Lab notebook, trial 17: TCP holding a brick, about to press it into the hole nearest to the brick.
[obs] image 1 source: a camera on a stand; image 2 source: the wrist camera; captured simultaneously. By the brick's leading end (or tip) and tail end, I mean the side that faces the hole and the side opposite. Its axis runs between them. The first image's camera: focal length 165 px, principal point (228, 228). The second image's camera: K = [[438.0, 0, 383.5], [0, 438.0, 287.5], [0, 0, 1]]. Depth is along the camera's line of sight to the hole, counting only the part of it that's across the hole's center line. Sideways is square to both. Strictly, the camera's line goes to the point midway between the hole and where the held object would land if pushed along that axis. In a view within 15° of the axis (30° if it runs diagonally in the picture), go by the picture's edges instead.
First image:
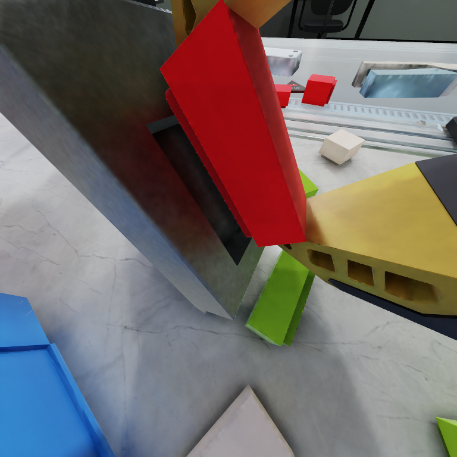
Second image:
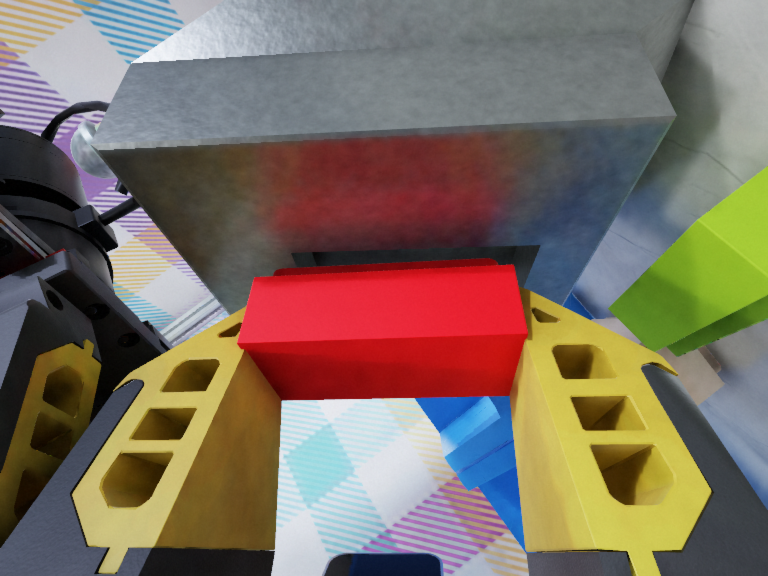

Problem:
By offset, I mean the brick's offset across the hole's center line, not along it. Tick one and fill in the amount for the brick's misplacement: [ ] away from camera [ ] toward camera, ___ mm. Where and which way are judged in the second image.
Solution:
Toward camera, 2.7 mm
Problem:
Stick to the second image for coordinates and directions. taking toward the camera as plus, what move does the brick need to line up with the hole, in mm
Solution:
-2.7 mm
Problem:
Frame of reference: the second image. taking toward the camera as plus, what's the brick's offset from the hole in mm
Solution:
+2.7 mm
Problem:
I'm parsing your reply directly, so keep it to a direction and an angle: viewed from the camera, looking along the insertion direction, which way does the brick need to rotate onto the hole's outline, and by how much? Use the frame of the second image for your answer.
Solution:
clockwise 2°
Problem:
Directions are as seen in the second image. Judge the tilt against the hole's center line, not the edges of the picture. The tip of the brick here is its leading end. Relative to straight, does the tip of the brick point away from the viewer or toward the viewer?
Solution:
away
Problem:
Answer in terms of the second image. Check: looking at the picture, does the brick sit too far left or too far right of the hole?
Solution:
Too far left
